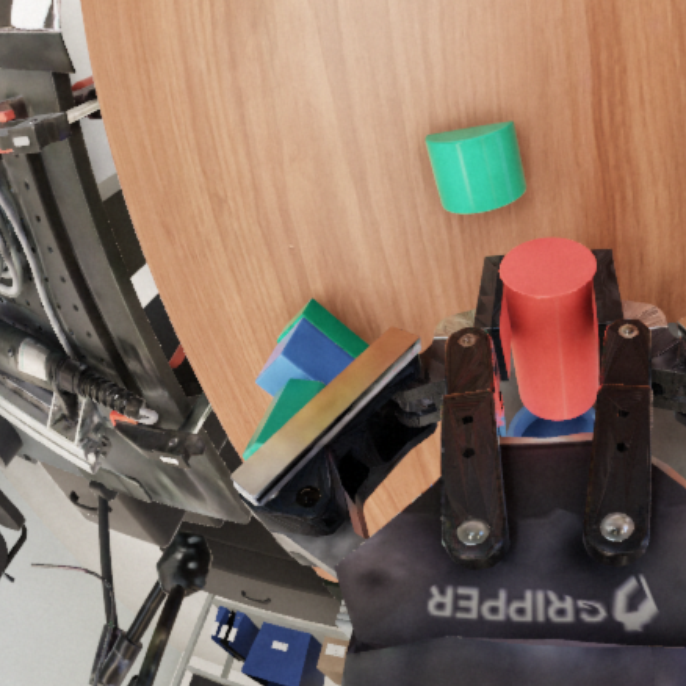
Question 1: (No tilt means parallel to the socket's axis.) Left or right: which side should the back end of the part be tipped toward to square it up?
Left

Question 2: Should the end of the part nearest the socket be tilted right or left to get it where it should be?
right

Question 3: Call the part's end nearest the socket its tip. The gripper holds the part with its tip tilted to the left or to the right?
The tip is tilted to the left.

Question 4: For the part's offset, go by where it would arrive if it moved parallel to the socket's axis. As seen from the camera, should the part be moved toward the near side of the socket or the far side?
near

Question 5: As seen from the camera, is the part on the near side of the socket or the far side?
far

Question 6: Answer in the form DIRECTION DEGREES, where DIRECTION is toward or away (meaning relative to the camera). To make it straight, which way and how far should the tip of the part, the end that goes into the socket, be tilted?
away 6

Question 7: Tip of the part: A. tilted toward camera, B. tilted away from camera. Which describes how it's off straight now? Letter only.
A

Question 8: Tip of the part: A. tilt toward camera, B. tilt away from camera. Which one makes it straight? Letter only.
B

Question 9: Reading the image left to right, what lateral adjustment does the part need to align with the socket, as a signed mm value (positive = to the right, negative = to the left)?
-6 mm
